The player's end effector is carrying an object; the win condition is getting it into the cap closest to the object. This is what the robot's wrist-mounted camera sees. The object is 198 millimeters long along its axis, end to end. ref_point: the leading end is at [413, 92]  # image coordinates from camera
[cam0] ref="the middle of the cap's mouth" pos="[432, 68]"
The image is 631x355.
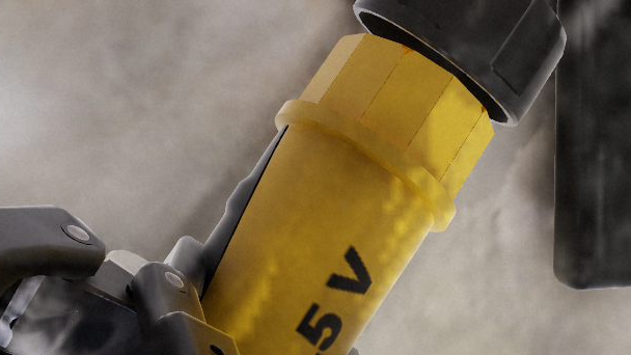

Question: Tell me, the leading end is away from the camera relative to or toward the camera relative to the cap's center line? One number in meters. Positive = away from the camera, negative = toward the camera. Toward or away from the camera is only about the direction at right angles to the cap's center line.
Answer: -0.0038
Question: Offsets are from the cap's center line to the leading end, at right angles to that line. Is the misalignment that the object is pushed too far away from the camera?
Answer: No
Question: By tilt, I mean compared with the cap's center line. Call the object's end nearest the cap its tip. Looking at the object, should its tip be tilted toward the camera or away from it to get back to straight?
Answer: toward
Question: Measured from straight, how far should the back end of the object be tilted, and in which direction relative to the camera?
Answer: 14.8°, away from the camera
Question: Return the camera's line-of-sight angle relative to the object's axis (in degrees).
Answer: 68.9
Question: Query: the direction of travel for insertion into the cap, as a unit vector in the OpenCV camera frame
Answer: [0.59, -0.80, -0.07]
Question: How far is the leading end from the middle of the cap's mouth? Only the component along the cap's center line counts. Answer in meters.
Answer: 0.0082 m
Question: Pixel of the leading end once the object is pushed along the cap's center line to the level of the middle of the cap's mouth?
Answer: [432, 66]
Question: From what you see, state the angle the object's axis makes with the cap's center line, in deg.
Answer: 15.1
